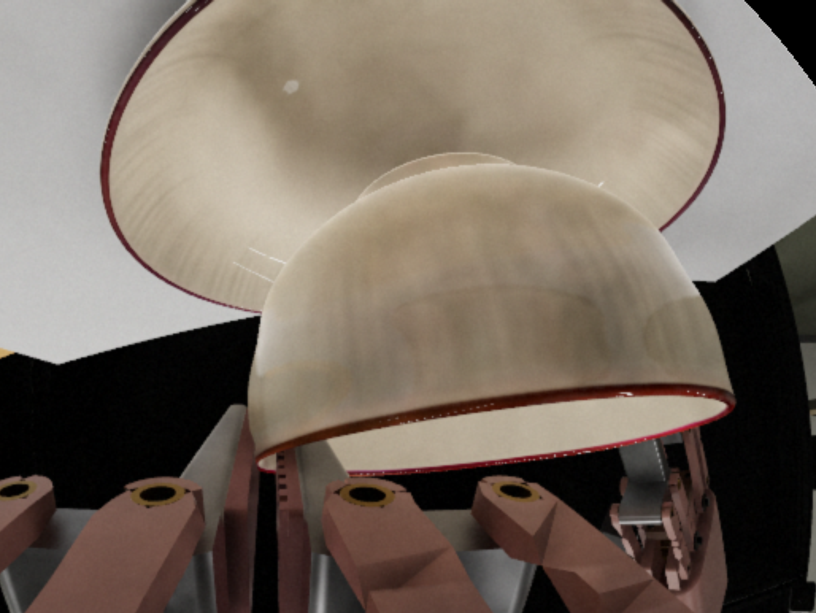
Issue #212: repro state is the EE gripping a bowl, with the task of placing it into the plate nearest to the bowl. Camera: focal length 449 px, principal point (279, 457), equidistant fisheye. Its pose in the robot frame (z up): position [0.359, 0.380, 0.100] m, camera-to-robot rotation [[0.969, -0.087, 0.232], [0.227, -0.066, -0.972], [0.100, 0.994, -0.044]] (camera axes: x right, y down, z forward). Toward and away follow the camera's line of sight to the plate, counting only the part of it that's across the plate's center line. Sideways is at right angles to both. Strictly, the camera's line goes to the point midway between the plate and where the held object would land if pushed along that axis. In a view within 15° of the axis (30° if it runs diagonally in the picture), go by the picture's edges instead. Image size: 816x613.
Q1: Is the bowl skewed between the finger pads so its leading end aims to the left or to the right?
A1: left
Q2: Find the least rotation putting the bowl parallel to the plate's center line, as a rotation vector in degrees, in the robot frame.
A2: [4, 3, 0]
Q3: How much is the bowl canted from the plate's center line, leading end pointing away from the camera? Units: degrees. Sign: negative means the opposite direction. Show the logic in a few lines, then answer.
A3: If it were straight, the bowl would be seen about 60° from end-on
It's seen about 56° from end-on
Its back end leans 60 - 56 = 4° nearer to the camera, so its leading end points further from the camera
Answer: 4
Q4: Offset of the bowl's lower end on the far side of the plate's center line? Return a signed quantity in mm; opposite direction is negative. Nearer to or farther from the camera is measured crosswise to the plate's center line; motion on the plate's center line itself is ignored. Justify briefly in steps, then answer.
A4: Leading end at (446, 218), plate at (435, 212)
Gap along the axis ≈ 5.3 mm
Pushed straight in, it lands at (442, 203)
Its miss has a component of 7.3 px nearer to the camera
Scale that way ≈ 1.74 px/mm
Offset = 7.3 / 1.74 = 4.2 mm
Answer: -4.2
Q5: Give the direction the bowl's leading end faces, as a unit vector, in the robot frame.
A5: [0.05, -0.07, -1.00]
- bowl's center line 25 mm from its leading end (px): (467, 295)
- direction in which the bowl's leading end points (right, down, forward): [-0.07, -0.99, 0.13]
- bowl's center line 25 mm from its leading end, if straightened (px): (466, 298)
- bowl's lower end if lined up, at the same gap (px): (439, 226)
